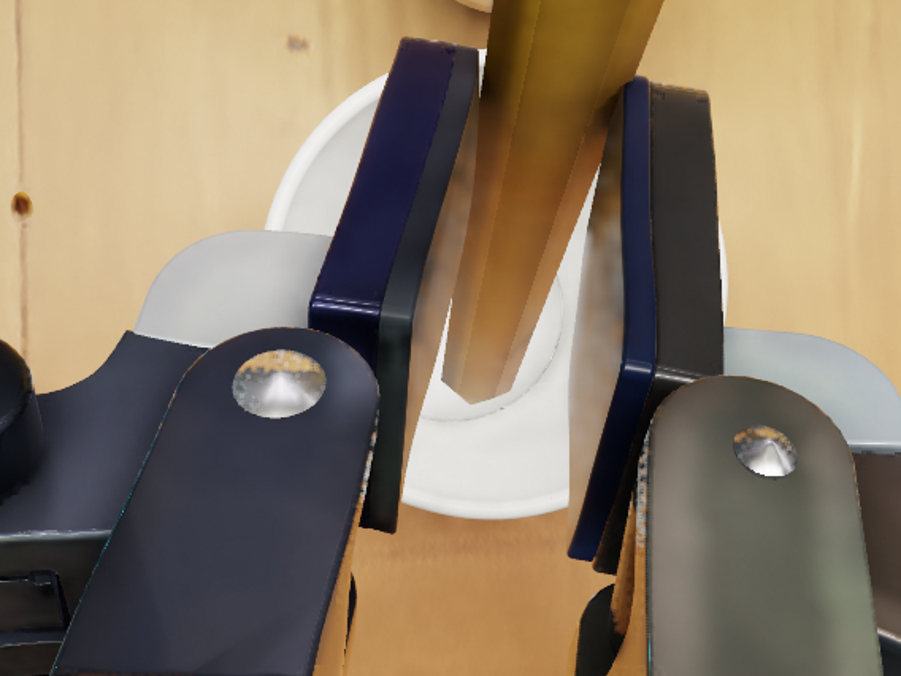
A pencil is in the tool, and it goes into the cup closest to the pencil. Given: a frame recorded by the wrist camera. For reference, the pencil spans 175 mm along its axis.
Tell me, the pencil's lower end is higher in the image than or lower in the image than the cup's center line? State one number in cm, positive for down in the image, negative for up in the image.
2.3
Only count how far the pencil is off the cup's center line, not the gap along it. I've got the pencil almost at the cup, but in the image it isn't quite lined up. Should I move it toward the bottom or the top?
top
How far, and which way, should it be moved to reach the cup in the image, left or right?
5 mm right
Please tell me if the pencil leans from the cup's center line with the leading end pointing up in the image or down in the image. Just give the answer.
Down
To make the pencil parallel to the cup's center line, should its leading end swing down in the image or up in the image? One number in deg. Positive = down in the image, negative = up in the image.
-14
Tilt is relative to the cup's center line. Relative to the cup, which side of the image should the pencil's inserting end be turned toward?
Left
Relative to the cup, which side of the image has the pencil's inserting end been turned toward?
Right
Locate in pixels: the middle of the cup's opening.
[496, 282]
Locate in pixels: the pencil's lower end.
[470, 404]
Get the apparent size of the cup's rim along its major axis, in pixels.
441 px
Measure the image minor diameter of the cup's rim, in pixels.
436 px
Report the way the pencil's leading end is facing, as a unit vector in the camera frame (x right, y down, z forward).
[-0.02, 0.29, 0.96]
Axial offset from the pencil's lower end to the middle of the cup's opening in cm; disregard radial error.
Unclear from nearly end-on: roughly 0 to 1.3 cm. A look from the side would settle it.
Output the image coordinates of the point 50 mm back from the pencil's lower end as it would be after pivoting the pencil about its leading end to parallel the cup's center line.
[504, 413]
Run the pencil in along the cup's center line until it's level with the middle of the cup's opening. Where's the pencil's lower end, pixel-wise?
[470, 404]
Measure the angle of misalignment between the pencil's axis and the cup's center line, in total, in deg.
14 degrees
